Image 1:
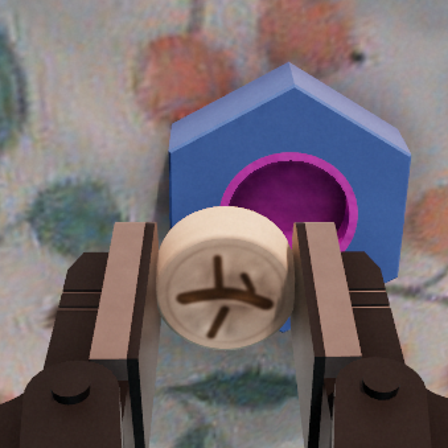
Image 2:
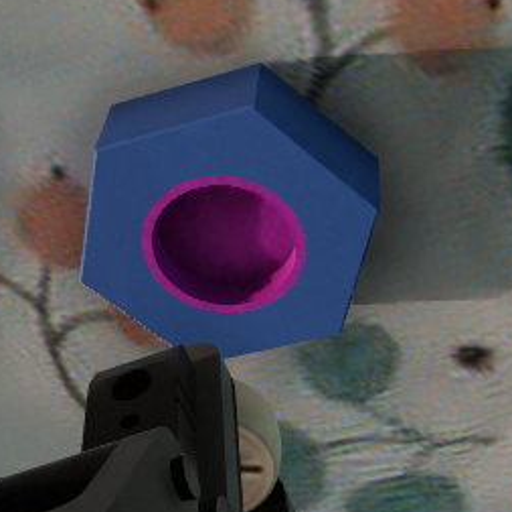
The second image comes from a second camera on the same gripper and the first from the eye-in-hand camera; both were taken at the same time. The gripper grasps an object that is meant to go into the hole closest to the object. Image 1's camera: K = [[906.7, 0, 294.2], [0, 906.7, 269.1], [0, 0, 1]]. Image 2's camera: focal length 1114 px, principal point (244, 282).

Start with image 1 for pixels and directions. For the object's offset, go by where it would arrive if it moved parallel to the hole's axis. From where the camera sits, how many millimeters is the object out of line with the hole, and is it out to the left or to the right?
13 mm, to the left
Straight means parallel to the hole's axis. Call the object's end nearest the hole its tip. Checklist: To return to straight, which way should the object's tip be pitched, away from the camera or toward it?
The tip should be pitched 5° away from the camera.
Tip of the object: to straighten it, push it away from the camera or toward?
Away
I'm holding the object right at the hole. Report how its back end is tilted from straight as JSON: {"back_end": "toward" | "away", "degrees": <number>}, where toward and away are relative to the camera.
{"back_end": "away", "degrees": 5}
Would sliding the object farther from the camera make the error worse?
No
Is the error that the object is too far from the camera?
No
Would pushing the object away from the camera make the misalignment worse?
No
